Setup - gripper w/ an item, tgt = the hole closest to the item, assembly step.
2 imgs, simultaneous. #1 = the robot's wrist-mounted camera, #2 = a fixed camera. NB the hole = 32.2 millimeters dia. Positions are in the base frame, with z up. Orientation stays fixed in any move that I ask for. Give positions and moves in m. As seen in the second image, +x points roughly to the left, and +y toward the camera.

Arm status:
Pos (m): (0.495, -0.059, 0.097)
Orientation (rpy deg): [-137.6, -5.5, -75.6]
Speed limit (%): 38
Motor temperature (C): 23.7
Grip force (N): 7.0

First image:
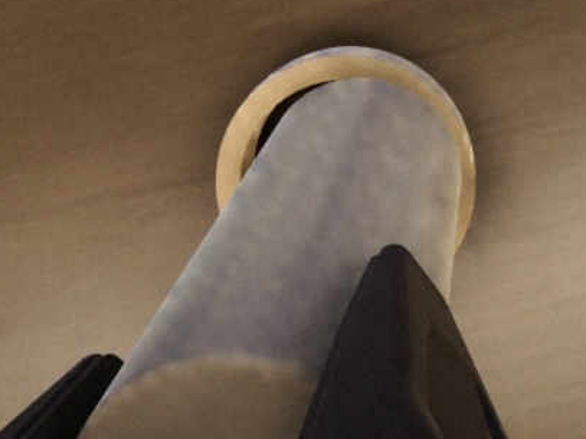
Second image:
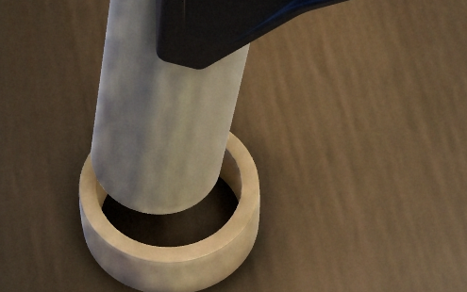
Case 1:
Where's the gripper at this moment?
(0.495, -0.059, 0.097)
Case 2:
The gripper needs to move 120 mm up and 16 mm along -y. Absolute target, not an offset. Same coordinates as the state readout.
(0.495, -0.075, 0.217)
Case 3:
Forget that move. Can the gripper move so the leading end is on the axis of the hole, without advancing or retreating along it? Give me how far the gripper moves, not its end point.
(-0.003, 0.004, 0.000)
